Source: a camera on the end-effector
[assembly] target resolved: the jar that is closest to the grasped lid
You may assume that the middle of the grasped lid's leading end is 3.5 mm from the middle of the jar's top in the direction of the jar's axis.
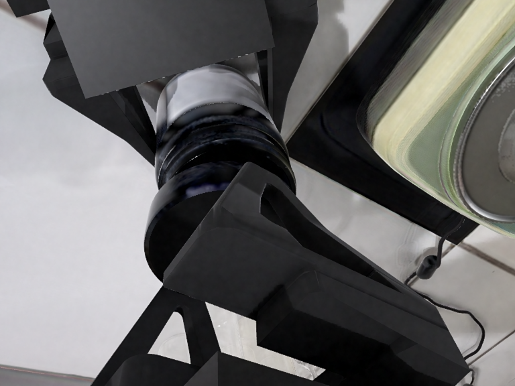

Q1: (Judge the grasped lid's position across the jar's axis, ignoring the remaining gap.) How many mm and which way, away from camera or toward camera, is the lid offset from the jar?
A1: 7 mm away from the camera.

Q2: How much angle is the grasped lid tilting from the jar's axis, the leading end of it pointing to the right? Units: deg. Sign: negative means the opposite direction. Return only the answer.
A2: 6

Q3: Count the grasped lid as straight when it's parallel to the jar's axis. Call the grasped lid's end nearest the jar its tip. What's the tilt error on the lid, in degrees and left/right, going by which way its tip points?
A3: 6° right

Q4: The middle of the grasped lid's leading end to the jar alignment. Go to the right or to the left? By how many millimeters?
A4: right, 5 mm

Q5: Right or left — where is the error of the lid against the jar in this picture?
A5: Left
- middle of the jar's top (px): (231, 204)
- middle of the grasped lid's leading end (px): (225, 224)
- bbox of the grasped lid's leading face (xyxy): [147, 160, 300, 276]
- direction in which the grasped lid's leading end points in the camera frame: [-0.09, -0.58, 0.81]
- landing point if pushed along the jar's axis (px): (224, 219)
